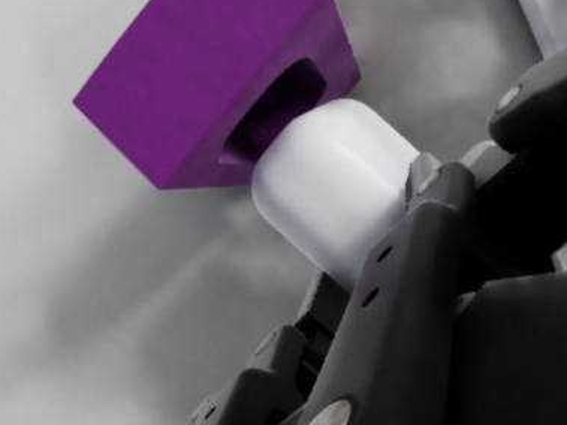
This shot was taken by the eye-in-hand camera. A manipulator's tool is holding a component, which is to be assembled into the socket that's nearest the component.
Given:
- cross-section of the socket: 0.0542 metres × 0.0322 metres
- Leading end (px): (291,130)
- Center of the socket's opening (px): (279,118)
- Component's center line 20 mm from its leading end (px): (350,183)
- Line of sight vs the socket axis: 77.0 degrees
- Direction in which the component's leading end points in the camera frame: [-0.74, -0.67, 0.08]
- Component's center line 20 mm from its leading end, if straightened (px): (351,182)
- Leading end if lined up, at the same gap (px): (294,130)
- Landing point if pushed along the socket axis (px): (277,117)
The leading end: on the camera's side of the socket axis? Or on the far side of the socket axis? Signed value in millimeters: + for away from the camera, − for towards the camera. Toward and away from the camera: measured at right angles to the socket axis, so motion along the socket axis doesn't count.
-2
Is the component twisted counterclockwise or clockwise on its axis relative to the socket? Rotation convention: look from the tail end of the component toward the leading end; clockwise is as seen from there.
Counterclockwise
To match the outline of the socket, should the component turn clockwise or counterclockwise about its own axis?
Clockwise
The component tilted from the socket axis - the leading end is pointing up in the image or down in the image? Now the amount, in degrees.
0.8 degrees up
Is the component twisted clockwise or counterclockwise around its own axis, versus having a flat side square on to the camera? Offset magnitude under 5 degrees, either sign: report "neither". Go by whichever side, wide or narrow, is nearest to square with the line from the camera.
Counterclockwise
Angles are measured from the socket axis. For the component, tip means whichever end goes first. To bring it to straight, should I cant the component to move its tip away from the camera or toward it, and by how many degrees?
Tip away from the camera, 5.1°
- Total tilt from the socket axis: 5.1 degrees
